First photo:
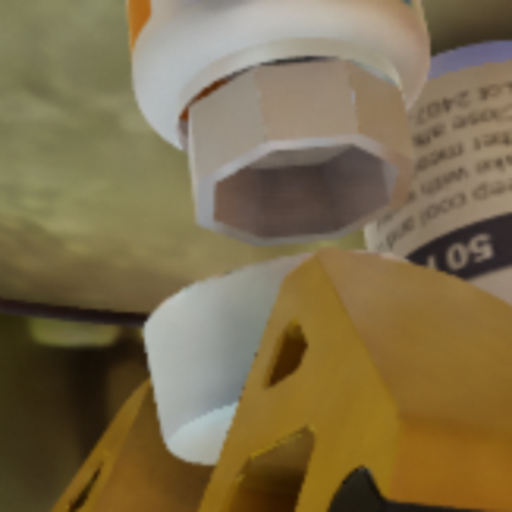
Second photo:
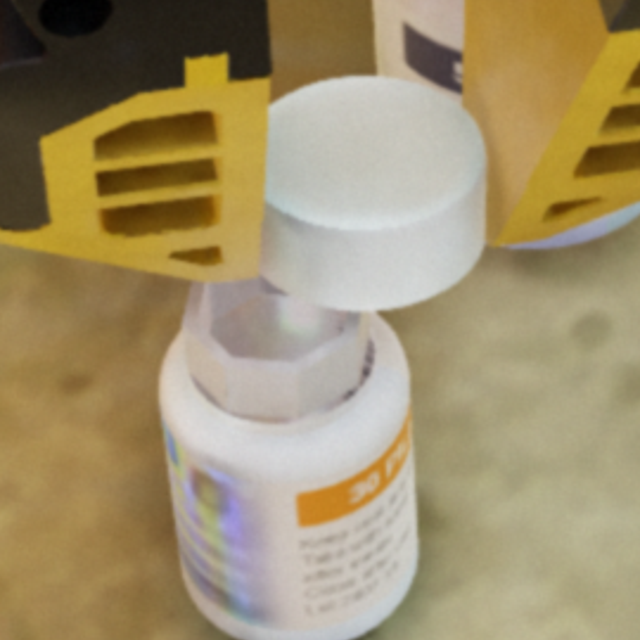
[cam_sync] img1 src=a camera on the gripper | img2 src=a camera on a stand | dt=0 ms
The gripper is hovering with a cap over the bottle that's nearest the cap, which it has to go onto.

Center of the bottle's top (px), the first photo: (303, 194)
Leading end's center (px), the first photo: (282, 303)
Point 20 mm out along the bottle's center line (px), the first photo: (340, 422)
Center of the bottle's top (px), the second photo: (276, 304)
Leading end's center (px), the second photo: (364, 234)
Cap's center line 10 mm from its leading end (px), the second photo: (363, 156)
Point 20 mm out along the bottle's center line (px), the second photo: (263, 165)
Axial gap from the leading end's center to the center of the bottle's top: 0.0051 m
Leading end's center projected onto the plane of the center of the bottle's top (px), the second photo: (366, 269)
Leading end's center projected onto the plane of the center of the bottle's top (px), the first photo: (274, 251)

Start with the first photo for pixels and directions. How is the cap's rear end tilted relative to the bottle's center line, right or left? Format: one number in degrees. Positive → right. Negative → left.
4

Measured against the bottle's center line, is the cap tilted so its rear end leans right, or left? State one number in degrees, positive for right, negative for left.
4

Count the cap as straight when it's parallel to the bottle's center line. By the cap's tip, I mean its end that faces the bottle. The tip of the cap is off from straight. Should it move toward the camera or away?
away

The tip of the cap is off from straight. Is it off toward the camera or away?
toward

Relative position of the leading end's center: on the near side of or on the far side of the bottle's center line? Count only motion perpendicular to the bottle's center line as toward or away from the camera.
Far side

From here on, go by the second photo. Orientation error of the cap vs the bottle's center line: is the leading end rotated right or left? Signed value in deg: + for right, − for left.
-2

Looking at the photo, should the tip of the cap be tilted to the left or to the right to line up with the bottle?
To the right.
